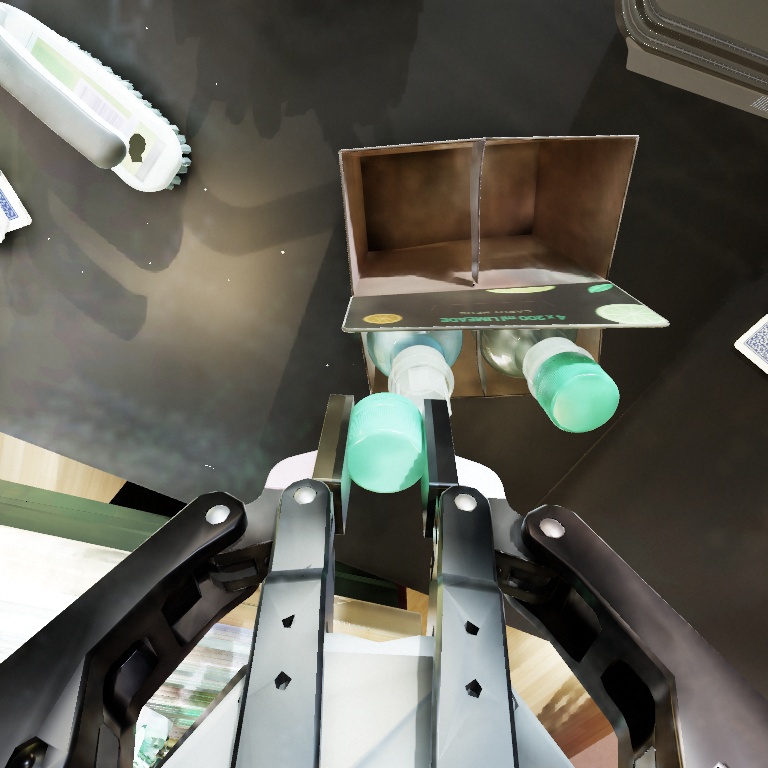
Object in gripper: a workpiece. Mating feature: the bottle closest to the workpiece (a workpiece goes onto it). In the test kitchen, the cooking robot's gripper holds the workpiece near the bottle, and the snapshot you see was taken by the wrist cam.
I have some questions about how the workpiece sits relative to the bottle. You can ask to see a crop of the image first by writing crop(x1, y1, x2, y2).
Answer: crop(280, 350, 480, 550)
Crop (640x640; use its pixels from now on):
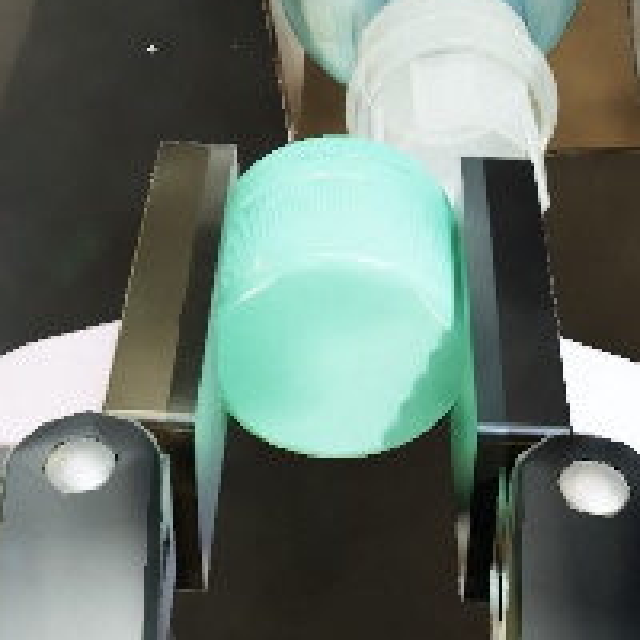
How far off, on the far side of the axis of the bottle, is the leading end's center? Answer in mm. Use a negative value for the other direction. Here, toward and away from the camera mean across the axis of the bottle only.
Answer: -4
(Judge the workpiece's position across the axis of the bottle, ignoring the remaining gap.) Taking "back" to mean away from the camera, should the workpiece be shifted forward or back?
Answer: back
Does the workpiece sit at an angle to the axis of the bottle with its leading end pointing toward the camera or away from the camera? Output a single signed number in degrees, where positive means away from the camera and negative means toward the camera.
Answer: -4
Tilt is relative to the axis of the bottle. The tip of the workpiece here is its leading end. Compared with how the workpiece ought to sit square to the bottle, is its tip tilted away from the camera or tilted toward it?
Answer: Toward it
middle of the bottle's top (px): [462, 189]
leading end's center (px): [338, 235]
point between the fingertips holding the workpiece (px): [341, 226]
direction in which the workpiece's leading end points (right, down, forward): [0.01, -0.52, 0.86]
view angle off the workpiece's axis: 36°
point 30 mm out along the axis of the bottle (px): [486, 352]
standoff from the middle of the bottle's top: 15 mm
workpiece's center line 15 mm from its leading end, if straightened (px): [337, 323]
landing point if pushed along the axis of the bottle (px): [339, 164]
